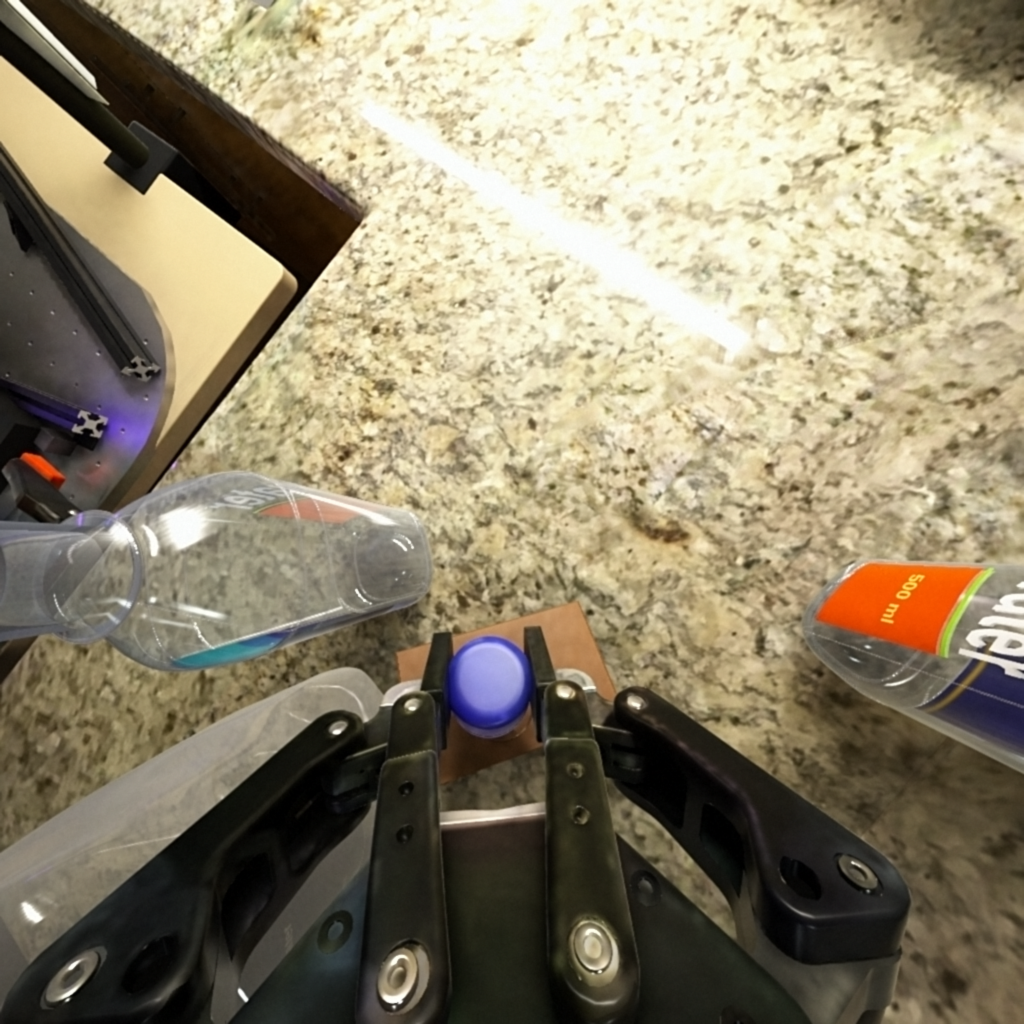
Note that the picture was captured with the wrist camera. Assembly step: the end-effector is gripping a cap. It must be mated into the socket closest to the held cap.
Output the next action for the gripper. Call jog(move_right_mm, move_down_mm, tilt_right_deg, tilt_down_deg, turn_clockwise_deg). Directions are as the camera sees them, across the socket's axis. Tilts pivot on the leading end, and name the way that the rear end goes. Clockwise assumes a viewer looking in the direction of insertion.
jog(6.5, -0.7, 4, 4, 0)
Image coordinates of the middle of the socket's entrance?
(500,699)
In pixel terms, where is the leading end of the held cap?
(490,691)
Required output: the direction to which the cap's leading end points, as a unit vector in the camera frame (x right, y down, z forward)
[-0.04, 0.60, 0.80]
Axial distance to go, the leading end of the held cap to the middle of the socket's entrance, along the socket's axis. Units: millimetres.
Hard to tell when looking along the axis: probably 23 to 43 mm. A look from the side would help.
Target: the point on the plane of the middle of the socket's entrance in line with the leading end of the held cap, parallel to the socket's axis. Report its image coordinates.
(486,700)
